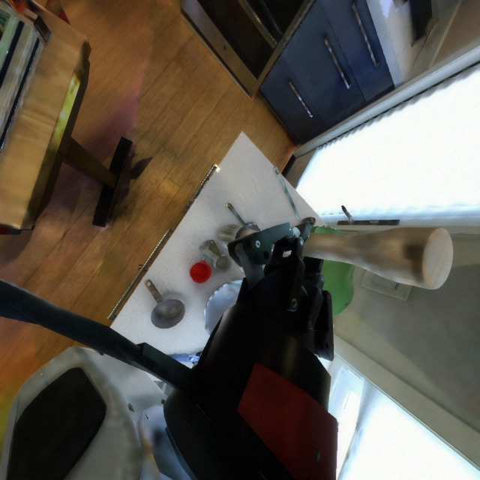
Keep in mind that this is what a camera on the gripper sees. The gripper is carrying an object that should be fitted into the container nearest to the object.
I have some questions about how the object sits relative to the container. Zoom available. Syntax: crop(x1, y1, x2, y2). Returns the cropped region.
crop(190, 190, 290, 290)
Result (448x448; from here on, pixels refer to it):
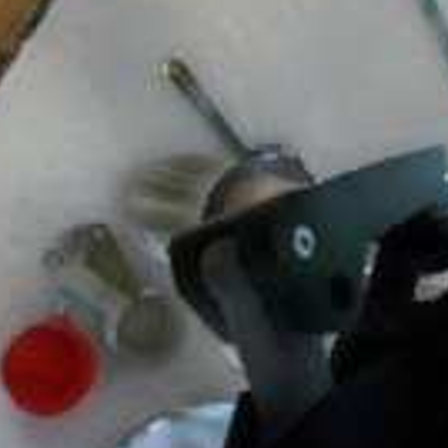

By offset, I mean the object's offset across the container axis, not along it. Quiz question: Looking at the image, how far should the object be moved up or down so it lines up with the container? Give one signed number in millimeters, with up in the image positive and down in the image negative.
-6.6 mm

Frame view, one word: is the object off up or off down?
up

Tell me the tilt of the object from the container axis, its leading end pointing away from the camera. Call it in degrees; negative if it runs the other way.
6

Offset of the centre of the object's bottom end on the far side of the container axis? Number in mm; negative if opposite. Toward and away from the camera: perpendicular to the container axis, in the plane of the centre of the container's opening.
-8.5

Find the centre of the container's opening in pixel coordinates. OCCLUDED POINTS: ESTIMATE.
(267, 227)

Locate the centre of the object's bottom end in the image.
(259, 213)

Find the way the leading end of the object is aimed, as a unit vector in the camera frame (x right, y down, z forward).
[-0.34, -0.06, 0.94]

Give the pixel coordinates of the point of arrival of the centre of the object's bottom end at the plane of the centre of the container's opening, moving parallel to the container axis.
(256, 212)
